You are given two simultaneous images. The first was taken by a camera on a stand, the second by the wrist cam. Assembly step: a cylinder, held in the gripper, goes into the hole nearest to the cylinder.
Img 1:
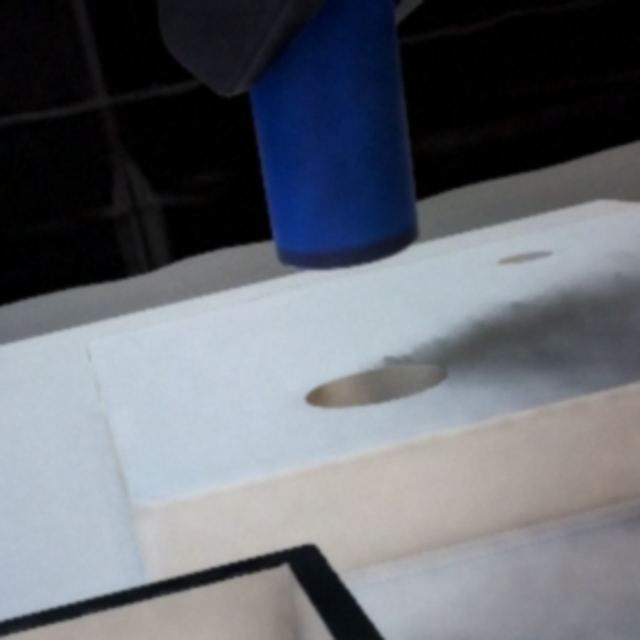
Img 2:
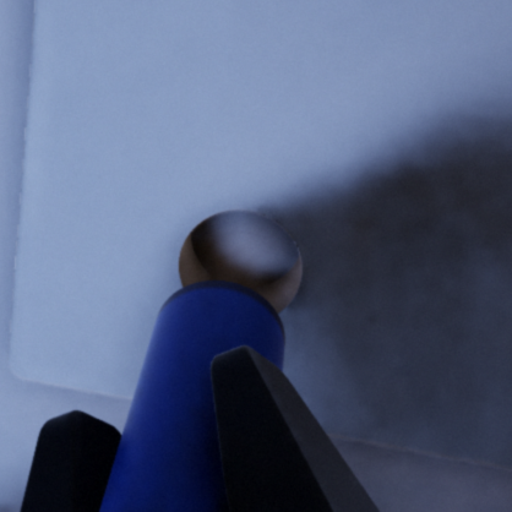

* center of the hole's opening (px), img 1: [375, 384]
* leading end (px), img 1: [347, 248]
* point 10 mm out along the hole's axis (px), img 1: [360, 303]
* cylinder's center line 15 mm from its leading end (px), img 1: [328, 116]
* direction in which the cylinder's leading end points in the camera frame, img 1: [0.20, 0.90, 0.39]
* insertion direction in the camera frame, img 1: [0.22, 0.94, 0.26]
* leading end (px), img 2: [219, 334]
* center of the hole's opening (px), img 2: [239, 268]
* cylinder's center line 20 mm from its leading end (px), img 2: [199, 435]
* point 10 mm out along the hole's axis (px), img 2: [234, 296]
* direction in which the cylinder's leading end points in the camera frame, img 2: [0.18, -0.47, 0.87]
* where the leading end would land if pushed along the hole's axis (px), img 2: [230, 283]
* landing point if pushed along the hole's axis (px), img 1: [373, 390]

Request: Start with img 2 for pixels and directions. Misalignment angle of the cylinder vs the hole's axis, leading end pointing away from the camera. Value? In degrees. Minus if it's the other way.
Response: -8

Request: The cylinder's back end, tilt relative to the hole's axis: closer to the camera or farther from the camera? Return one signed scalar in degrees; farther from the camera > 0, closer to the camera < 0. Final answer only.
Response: +8

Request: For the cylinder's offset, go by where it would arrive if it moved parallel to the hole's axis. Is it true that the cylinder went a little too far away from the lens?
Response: Yes

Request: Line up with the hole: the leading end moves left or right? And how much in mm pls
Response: 0.8 mm right

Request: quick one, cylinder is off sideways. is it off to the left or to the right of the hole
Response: to the left

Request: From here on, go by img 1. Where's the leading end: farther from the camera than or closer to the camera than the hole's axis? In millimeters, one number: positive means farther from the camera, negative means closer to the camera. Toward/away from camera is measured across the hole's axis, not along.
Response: -2.6

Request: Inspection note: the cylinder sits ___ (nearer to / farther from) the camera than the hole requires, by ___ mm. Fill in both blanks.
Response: Nearer to, 2.6 mm
